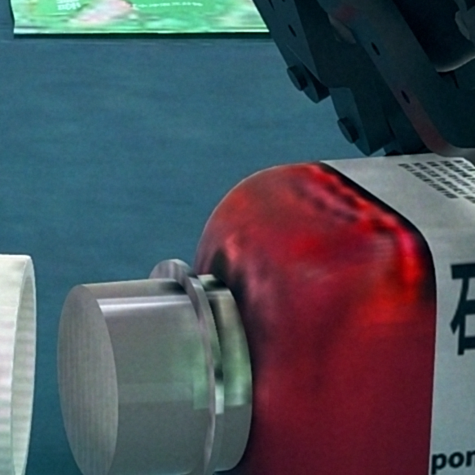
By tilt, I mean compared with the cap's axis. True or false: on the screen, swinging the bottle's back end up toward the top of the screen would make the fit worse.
True
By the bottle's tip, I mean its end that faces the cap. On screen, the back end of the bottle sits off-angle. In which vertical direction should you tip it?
Down
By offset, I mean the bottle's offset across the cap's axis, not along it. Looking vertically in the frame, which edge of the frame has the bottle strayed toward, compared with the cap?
The bottom edge
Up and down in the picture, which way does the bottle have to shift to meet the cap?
Up
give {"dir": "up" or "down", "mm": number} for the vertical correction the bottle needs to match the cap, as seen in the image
{"dir": "up", "mm": 0.6}
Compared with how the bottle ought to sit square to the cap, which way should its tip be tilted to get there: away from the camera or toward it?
Away from the camera
